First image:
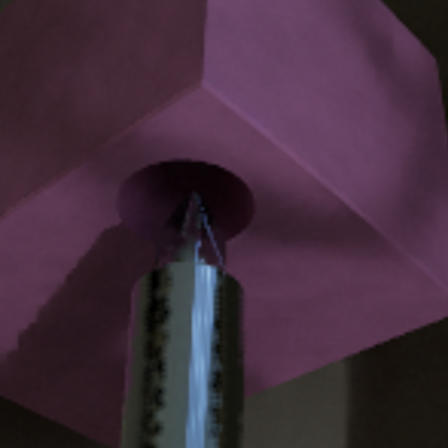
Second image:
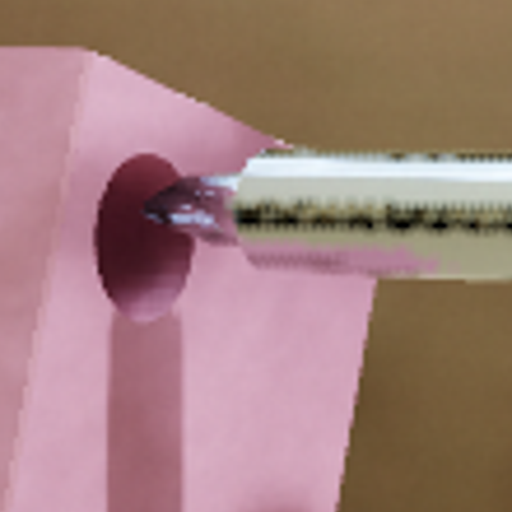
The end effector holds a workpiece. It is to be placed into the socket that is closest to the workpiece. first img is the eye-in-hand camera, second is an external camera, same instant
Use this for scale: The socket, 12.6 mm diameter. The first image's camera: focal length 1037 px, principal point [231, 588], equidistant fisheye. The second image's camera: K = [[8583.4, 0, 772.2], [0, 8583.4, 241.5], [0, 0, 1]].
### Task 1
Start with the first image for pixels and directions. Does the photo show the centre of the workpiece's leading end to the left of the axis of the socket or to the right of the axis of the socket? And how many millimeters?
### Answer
right, 1 mm
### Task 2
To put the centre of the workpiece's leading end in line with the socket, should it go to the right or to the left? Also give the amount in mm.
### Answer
left, 1 mm
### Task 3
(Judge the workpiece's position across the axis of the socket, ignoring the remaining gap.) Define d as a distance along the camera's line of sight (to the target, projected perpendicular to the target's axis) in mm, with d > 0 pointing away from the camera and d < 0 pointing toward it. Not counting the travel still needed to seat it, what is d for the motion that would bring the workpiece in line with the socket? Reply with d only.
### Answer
2
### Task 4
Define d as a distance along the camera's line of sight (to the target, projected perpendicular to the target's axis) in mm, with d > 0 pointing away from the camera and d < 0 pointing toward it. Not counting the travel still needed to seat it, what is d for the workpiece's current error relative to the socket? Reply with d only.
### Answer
-2
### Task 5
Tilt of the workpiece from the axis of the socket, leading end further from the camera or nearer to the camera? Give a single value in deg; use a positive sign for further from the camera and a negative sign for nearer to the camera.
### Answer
1
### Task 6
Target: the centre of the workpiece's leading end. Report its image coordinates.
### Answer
[194, 194]
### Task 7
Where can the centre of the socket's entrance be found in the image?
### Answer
[185, 206]
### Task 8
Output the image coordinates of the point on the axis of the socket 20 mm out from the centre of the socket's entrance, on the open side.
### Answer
[175, 394]
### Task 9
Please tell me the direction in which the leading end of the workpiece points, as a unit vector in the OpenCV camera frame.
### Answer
[0.02, -0.94, 0.34]
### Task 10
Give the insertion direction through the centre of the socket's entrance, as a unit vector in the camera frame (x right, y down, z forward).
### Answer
[0.02, -0.94, 0.33]
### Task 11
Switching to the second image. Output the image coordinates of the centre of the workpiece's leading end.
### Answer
[145, 208]
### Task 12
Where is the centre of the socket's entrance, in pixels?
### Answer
[144, 237]
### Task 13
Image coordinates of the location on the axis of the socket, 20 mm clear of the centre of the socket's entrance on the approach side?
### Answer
[365, 245]
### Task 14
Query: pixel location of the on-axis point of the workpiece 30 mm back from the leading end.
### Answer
[478, 215]
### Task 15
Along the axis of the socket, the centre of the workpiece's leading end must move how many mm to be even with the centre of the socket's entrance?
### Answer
0 mm
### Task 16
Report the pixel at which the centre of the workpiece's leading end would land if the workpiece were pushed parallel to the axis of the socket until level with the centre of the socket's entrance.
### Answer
[142, 208]
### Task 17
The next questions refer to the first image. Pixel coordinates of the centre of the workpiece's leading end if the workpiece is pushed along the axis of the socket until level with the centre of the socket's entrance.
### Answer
[194, 192]
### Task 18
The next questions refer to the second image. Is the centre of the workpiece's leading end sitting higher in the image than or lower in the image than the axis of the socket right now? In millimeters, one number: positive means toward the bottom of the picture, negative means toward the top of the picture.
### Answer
-2
